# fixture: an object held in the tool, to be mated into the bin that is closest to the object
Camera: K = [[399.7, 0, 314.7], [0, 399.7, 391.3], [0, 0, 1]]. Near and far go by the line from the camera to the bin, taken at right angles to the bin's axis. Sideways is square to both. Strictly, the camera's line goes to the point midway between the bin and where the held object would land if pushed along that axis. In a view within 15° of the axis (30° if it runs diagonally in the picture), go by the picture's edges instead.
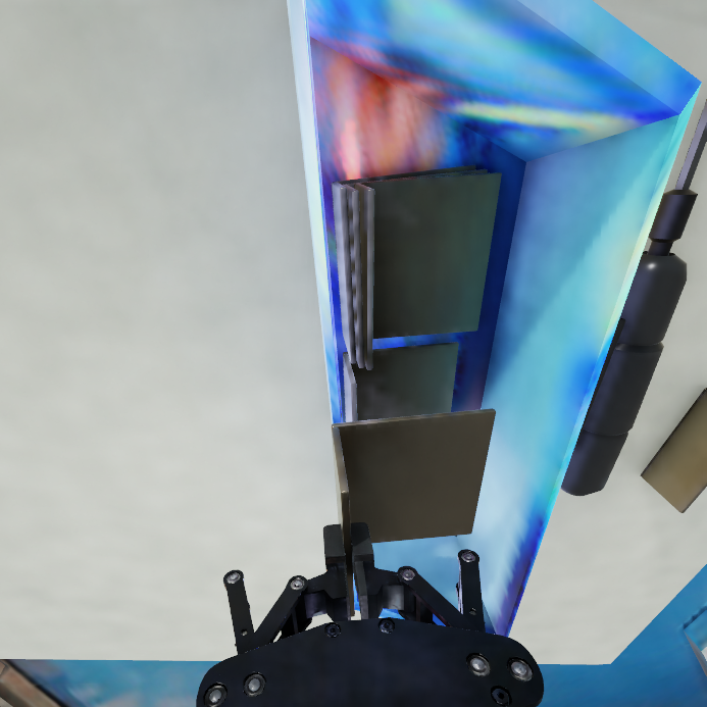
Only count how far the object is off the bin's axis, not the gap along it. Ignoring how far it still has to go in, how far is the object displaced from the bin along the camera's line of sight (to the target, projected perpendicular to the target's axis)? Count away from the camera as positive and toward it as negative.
+7.4 mm
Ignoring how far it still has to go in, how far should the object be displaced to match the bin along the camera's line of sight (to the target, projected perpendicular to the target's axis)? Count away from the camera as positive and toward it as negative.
-7.4 mm
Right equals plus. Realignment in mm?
31.1 mm
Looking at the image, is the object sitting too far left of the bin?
Yes
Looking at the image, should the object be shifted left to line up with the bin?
No
